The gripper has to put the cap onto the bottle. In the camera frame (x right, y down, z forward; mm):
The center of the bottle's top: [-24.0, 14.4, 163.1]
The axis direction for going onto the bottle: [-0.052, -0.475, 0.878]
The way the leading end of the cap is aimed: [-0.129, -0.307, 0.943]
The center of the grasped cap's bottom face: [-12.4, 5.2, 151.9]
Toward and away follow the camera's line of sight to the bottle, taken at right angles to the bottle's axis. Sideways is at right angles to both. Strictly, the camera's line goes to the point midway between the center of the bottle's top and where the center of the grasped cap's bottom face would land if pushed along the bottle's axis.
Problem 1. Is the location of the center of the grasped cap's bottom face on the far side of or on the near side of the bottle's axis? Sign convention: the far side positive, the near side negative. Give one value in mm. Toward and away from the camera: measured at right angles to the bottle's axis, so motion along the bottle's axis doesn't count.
-14.9
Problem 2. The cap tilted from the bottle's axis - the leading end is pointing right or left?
Left
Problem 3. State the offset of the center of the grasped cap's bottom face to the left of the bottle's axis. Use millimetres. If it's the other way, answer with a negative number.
-9.4
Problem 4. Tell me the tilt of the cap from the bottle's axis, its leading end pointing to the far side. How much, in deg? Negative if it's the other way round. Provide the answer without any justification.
11
